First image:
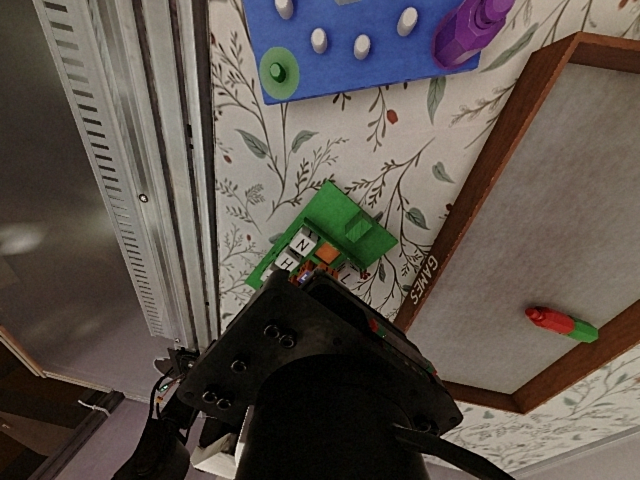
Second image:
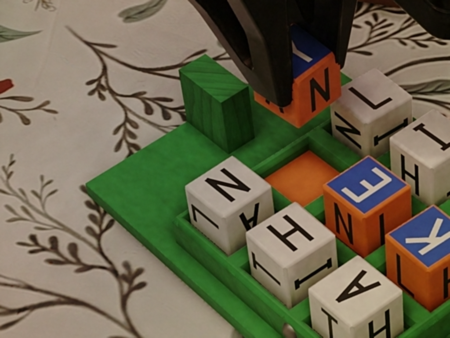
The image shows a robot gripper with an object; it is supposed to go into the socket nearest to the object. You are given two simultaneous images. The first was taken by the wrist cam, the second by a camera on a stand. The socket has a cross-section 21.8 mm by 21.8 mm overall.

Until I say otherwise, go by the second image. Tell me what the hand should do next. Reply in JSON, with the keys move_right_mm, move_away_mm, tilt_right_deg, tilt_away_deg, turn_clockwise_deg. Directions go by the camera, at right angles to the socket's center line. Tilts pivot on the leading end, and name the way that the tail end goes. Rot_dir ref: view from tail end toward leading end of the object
{"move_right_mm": -0.2, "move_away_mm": 0.1, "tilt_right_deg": -1, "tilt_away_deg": 2, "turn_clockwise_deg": 5}
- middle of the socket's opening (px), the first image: [327, 255]
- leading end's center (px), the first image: [324, 273]
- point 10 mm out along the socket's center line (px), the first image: [326, 260]
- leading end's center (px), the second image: [298, 98]
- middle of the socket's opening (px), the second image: [304, 171]
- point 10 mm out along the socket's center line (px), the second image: [302, 149]
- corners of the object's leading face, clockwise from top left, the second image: [252, 101], [297, 67], [343, 96], [298, 131]
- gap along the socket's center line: 31.8 mm
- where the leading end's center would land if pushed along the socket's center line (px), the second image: [305, 171]
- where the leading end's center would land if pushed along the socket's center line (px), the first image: [327, 255]
